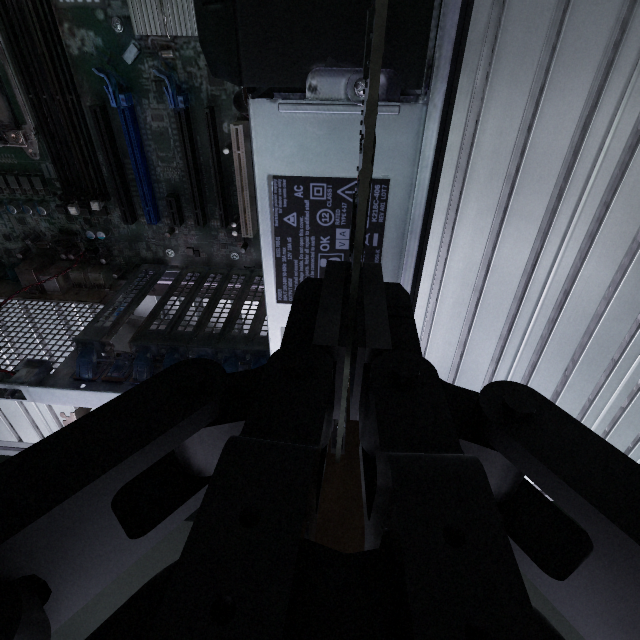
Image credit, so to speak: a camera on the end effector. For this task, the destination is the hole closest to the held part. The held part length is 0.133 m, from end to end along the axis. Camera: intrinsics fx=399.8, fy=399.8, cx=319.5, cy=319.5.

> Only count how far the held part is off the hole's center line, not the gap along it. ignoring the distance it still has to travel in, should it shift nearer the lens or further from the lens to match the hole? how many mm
further from the lens, 9.3 mm
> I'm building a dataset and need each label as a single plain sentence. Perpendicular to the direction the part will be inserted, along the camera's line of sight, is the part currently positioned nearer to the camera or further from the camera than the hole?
It is positioned nearer to the camera.
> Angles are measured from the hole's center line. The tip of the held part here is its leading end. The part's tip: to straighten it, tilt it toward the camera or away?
Toward, by 5°.
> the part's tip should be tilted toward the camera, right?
yes
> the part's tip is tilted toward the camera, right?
no
